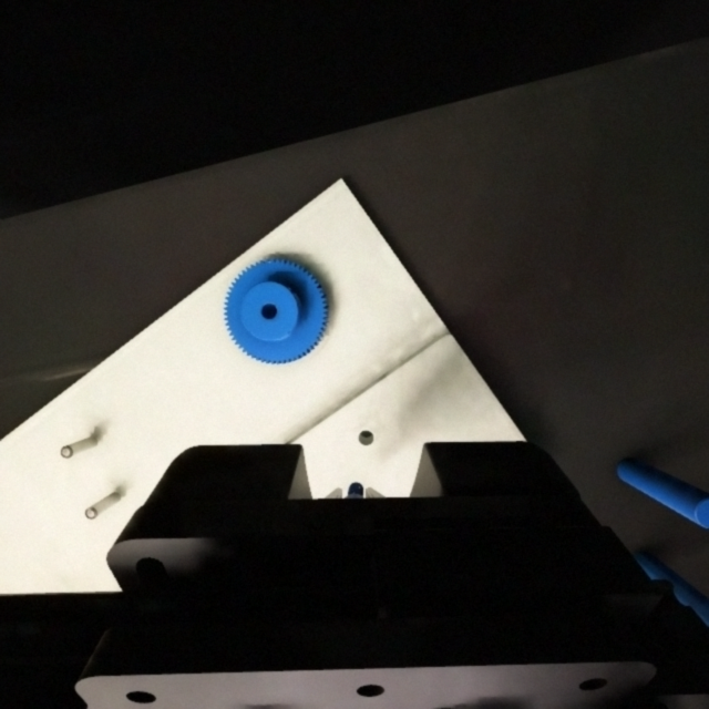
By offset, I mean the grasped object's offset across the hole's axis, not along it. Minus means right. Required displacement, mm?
-3.8 mm
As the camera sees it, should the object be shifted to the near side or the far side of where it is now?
the near side
